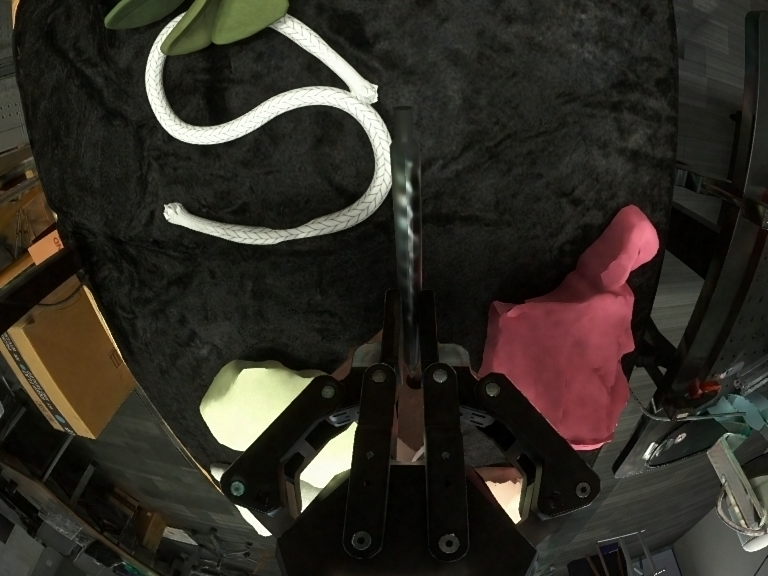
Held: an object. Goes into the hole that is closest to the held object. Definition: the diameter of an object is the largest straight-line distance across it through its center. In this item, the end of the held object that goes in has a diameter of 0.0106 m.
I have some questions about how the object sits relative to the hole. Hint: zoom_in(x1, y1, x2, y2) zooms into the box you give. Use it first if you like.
zoom_in(360, 320, 460, 420)
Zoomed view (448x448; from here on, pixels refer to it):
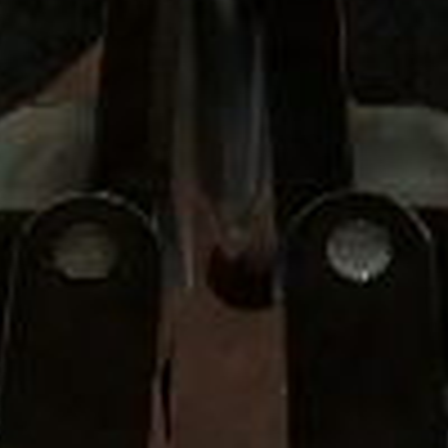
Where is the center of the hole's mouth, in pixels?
(249, 270)
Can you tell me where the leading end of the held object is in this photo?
(234, 252)
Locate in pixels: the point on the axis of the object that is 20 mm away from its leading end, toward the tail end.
(232, 159)
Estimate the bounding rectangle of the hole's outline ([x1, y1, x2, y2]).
[205, 230, 294, 311]
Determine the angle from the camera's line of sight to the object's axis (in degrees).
33
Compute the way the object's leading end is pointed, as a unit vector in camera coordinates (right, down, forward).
[0.07, 0.73, 0.68]
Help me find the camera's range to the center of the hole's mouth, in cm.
22.3 cm
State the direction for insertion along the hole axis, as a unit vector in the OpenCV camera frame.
[-0.02, 0.60, 0.80]
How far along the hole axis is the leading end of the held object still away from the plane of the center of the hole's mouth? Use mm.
14.5 mm
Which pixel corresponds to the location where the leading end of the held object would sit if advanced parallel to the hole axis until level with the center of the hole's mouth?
(224, 295)
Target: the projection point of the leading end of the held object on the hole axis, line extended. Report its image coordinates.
(261, 226)
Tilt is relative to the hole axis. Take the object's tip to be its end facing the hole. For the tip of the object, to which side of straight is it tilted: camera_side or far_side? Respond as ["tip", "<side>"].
["tip", "camera_side"]
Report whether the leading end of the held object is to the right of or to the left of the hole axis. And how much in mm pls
2.6 mm left
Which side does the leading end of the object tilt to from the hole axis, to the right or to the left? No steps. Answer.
right
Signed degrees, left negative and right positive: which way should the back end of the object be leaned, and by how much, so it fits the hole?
+8°
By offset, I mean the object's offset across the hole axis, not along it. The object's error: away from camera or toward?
Toward the camera.
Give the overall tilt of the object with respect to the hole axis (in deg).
11
